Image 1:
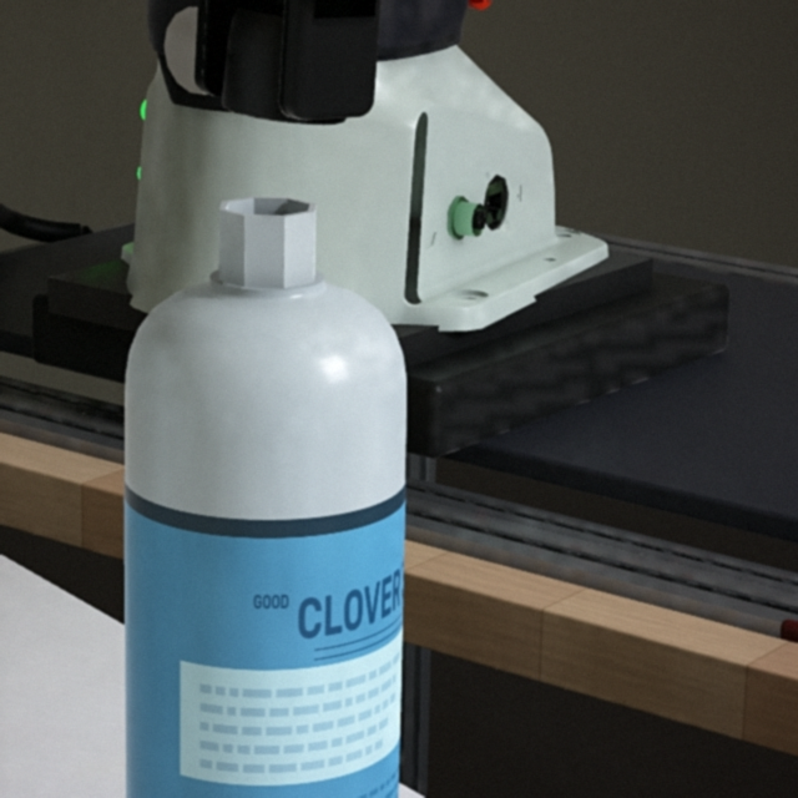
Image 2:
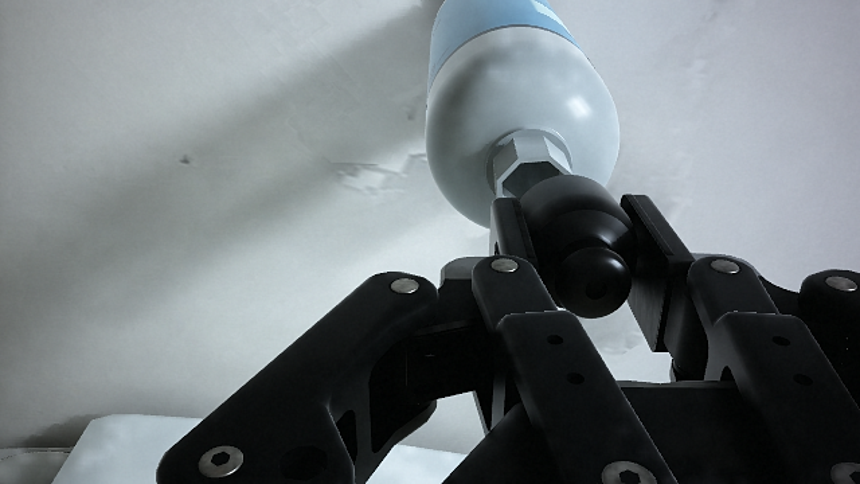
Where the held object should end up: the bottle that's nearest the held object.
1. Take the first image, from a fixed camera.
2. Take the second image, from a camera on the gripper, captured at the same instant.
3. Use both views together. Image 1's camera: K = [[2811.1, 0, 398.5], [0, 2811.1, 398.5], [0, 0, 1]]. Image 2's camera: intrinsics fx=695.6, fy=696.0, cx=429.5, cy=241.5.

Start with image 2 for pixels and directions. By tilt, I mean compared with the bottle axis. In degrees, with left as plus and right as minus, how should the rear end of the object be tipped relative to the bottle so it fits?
+3°

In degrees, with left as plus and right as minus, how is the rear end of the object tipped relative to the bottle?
-3°

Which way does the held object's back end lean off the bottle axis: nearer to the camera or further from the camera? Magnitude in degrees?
Nearer, 6 deg

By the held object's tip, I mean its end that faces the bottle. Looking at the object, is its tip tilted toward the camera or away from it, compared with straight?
away

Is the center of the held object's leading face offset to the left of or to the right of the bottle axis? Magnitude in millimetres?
Right, 4.7 mm

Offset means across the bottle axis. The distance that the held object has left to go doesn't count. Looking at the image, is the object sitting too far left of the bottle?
No

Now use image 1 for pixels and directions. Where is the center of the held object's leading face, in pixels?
(283, 115)

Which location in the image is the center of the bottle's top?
(267, 206)

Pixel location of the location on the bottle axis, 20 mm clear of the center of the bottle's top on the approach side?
(268, 117)

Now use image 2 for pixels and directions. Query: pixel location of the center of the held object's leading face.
(563, 225)

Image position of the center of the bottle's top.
(534, 192)

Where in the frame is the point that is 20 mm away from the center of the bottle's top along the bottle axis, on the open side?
(543, 225)

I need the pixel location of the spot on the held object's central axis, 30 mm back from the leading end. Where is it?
(589, 276)

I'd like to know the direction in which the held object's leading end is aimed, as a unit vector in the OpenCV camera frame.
[0.00, -0.38, 0.93]

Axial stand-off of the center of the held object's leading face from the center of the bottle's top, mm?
21.1 mm

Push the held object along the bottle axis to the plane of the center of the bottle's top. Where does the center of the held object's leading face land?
(552, 190)

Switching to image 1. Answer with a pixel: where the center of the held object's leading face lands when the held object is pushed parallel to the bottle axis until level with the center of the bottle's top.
(282, 210)
